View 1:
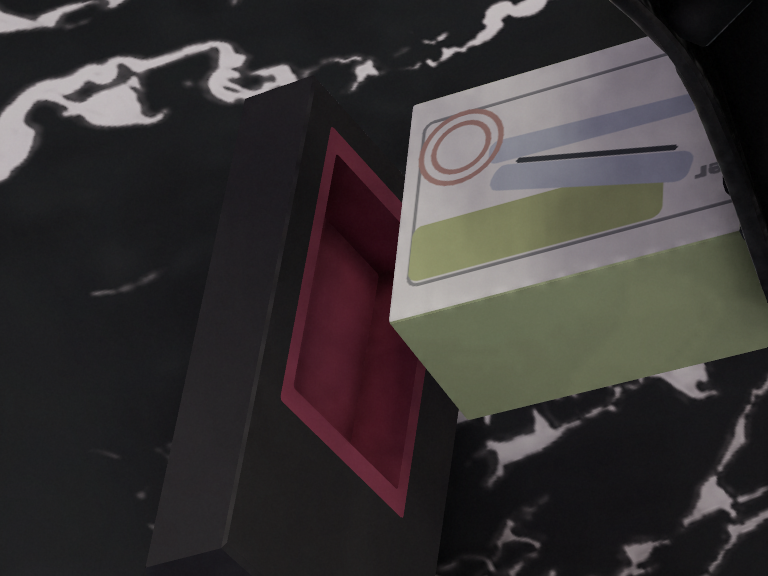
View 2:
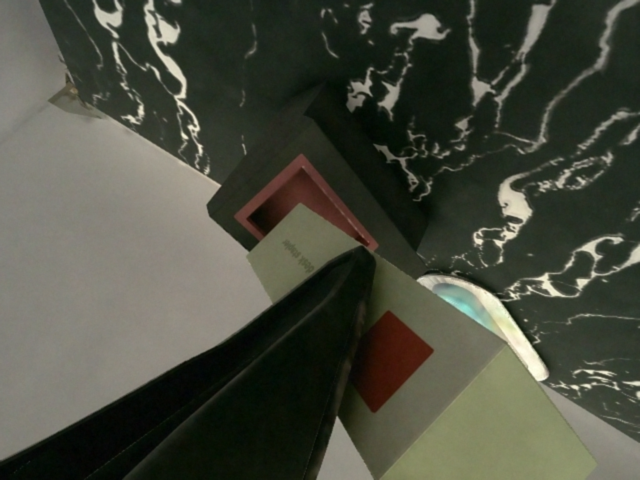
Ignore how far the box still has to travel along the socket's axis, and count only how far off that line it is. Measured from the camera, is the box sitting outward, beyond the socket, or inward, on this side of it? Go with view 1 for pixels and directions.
Inward
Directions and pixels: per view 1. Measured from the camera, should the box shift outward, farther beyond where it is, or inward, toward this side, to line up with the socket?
Outward
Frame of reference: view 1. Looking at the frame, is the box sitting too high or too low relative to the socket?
Too high
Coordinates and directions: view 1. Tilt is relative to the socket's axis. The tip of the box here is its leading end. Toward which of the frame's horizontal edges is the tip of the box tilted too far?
Toward the top edge
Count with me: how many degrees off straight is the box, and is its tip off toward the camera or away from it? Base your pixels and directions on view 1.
5 degrees, toward the camera.
